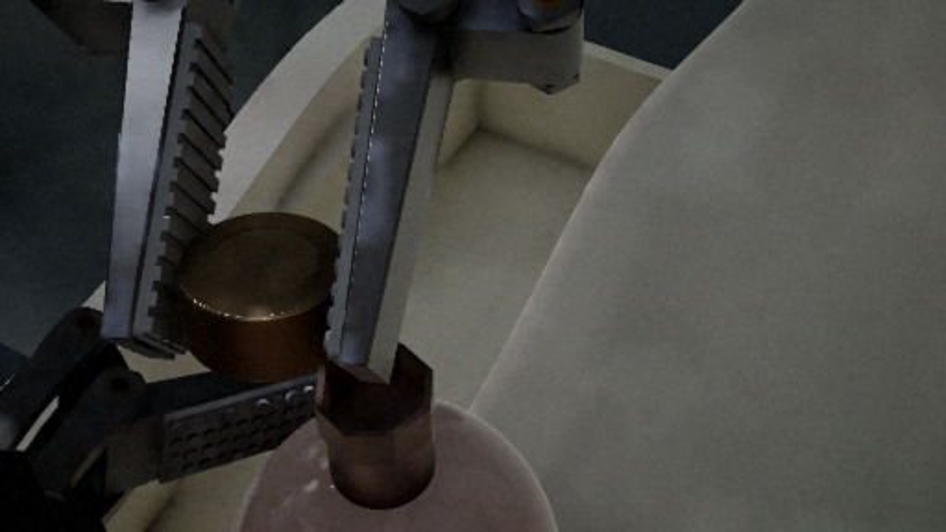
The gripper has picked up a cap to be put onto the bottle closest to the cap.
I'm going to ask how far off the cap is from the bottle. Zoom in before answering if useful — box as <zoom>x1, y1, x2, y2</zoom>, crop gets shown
<zoom>80, 82, 530, 532</zoom>
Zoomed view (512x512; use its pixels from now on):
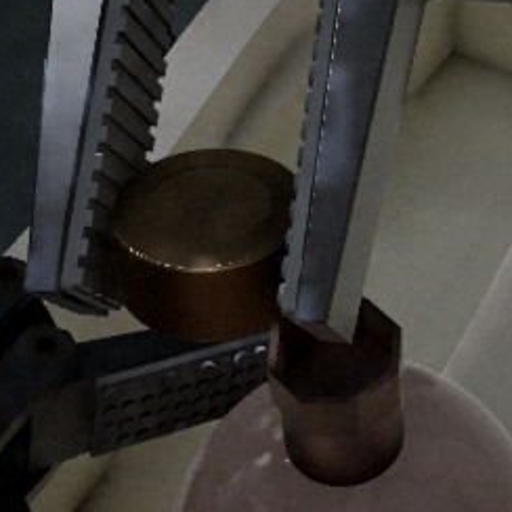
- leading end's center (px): (216, 277)
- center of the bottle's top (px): (334, 348)
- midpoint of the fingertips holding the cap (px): (198, 297)
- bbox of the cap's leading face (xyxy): [119, 218, 312, 343]
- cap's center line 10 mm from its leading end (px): (210, 227)
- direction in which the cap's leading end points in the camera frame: [-0.02, 0.78, 0.62]
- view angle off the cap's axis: 49°
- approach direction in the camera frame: [0.01, 0.67, 0.75]
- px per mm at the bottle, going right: 5.9
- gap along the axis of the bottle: 25.4 mm
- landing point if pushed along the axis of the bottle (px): (236, 373)
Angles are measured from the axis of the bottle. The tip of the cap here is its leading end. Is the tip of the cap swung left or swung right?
It's swung left.
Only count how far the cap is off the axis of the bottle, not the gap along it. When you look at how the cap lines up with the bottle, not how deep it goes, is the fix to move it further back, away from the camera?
Yes
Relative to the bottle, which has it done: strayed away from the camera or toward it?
toward
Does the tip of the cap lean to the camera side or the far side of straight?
It leans to the camera side, by 10°.
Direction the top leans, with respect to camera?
Away from the camera.
